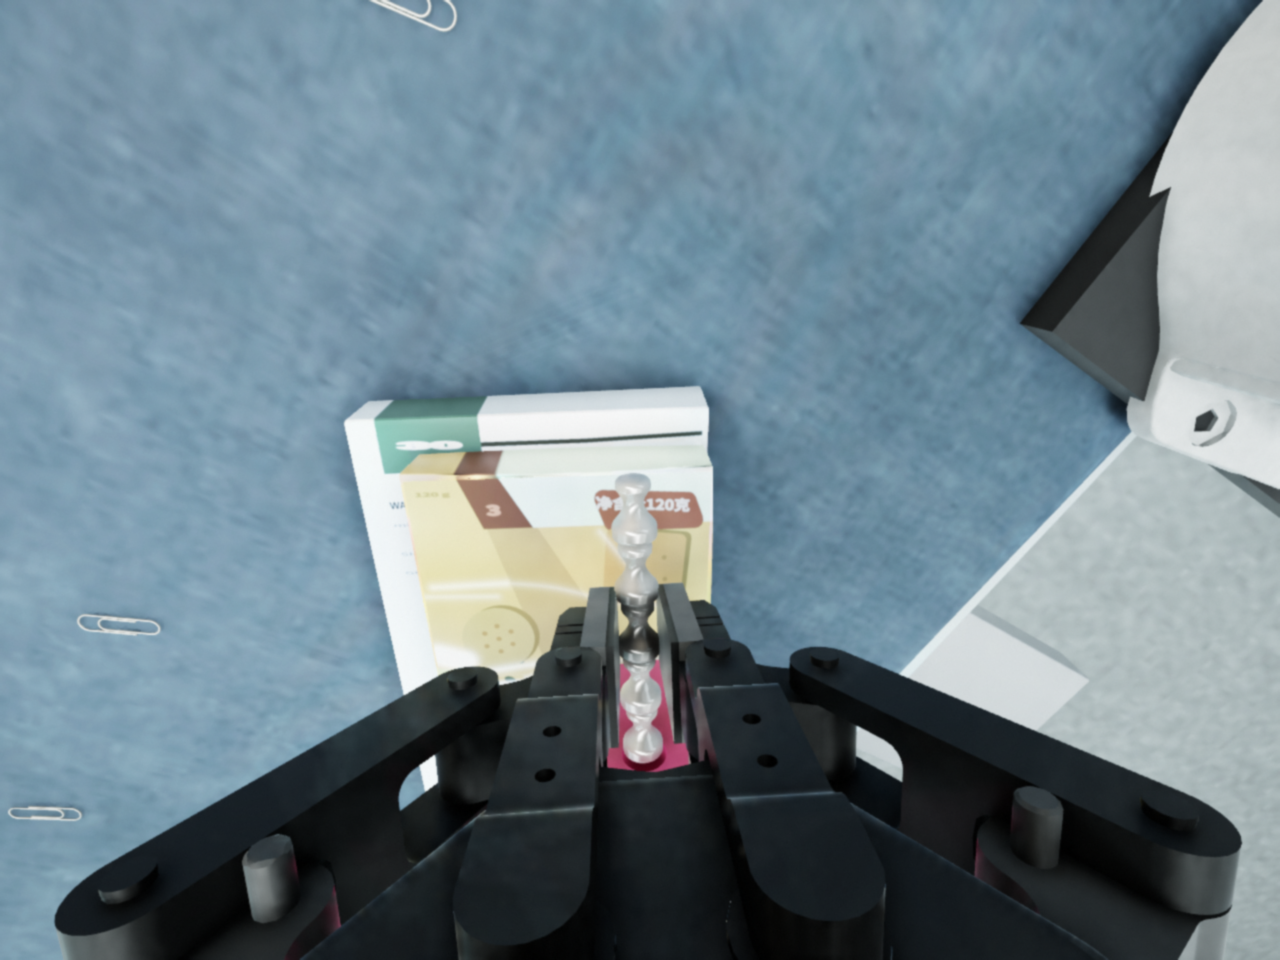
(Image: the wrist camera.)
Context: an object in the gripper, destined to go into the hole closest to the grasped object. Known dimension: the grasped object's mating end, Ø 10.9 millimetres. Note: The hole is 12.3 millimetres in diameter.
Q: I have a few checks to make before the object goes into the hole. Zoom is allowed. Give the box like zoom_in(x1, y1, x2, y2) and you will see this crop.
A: zoom_in(550, 610, 760, 820)
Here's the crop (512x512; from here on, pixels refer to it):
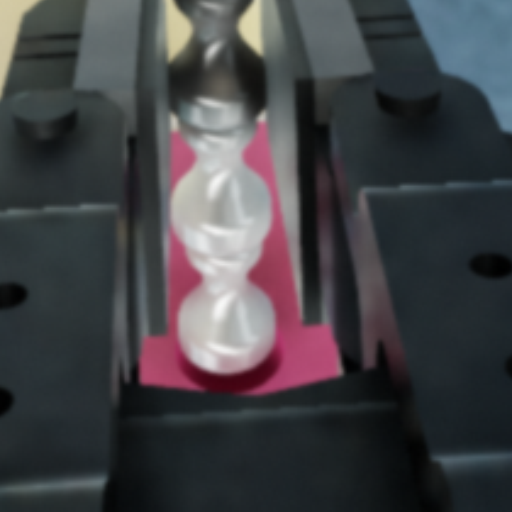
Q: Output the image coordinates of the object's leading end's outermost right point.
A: (275, 339)
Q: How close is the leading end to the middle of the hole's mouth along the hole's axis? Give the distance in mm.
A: 0.8 mm
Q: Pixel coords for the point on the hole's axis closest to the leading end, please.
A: (229, 342)
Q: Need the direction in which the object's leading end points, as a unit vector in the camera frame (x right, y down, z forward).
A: [0.03, 0.94, 0.34]
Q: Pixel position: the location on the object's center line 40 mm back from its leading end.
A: (215, 36)
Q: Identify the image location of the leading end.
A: (227, 341)
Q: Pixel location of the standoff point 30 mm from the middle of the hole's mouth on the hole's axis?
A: (222, 137)
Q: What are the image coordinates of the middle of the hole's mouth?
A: (229, 348)
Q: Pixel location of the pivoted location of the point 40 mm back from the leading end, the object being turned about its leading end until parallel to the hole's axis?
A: (217, 51)
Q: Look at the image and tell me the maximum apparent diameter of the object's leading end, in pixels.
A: 97 px
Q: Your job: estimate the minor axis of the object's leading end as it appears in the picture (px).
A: 73 px
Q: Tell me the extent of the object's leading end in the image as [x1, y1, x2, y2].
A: [179, 306, 275, 378]
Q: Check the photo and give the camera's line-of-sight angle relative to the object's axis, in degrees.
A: 46°
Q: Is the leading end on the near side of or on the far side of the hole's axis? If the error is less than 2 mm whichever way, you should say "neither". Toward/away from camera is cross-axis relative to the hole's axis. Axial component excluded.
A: neither
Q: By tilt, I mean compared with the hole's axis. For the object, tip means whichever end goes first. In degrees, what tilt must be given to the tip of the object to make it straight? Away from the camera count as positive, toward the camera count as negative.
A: +4°
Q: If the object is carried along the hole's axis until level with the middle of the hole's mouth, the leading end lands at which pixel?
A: (227, 346)
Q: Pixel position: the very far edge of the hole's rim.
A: (228, 305)
